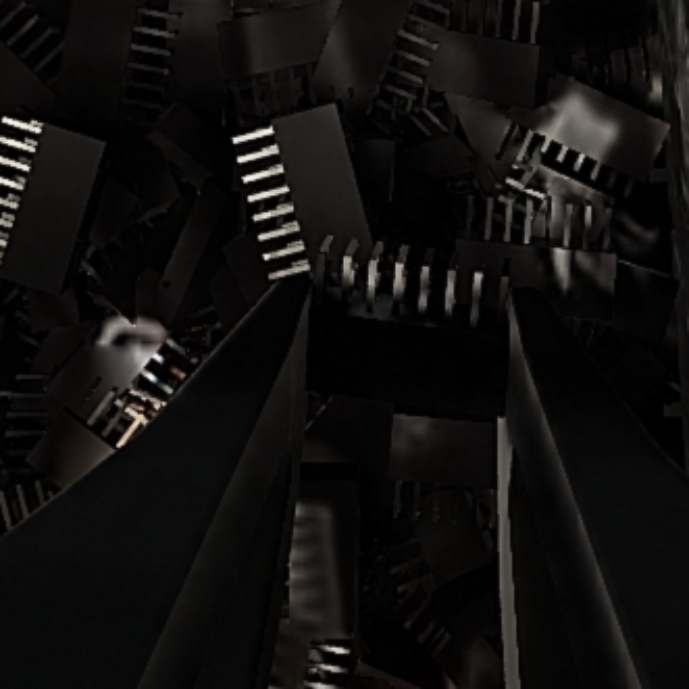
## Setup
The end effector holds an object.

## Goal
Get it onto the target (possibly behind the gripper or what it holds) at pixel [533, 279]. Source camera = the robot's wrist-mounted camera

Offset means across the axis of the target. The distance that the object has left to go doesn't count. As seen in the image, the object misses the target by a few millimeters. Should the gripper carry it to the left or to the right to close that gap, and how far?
To the right, 13.3 mm

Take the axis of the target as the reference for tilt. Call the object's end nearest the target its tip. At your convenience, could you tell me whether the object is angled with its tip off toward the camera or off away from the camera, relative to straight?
Toward

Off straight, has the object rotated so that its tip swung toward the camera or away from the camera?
Toward the camera

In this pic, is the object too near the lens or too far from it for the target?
Too near

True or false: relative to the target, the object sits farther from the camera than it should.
False
